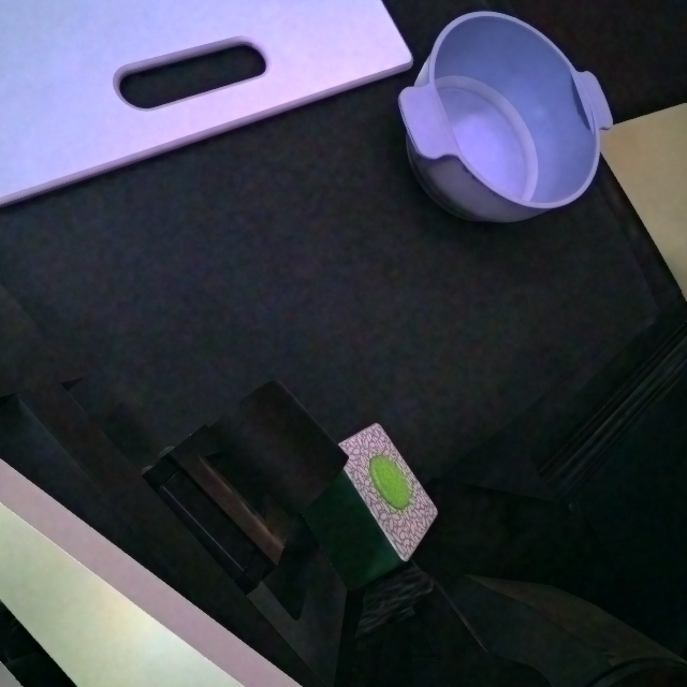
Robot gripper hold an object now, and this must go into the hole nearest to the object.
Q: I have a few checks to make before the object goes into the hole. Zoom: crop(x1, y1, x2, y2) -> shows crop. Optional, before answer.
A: crop(120, 317, 490, 687)
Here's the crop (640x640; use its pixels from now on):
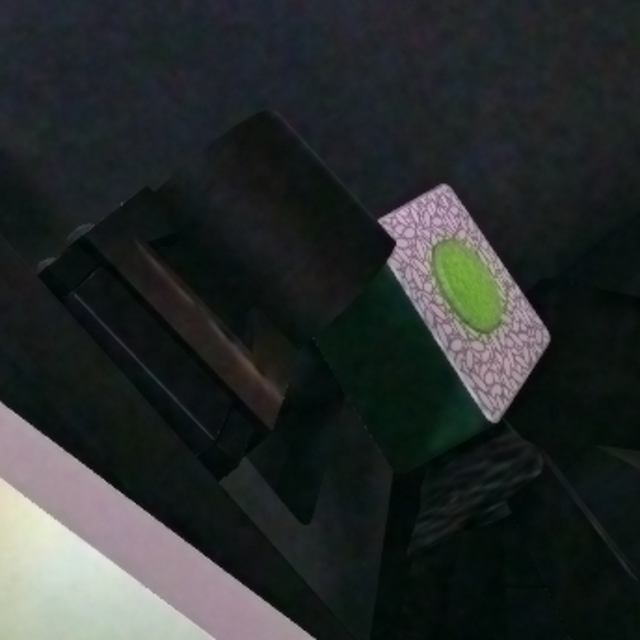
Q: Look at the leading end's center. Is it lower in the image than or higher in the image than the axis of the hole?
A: lower
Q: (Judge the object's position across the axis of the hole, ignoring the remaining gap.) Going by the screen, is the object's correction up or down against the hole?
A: The correction is up on the screen.
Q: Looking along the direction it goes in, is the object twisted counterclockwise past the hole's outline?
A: No.
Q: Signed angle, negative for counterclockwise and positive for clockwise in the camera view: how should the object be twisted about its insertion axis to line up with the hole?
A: -18°
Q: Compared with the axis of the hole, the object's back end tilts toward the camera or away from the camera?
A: toward
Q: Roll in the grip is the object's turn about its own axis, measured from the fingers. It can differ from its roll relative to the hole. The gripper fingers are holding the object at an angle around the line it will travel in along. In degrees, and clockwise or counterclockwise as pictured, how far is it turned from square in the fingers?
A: 16 degrees, clockwise
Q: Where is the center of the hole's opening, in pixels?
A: (270,373)
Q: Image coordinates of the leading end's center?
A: (384,339)
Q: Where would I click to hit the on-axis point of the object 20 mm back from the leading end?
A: (462,290)
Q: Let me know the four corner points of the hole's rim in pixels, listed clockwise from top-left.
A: (239,245), (347,385), (309,535), (165,356)
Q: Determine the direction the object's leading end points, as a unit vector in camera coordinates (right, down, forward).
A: [-0.71, 0.60, 0.37]
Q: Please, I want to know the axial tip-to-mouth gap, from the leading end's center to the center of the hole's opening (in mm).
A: 25.0 mm
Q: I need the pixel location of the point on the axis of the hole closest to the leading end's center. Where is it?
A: (369,313)
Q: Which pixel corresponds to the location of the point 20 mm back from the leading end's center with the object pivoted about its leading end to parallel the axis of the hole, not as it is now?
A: (470,288)
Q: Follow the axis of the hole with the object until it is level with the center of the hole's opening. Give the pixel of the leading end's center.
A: (283,399)
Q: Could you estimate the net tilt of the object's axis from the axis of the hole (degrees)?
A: 11°
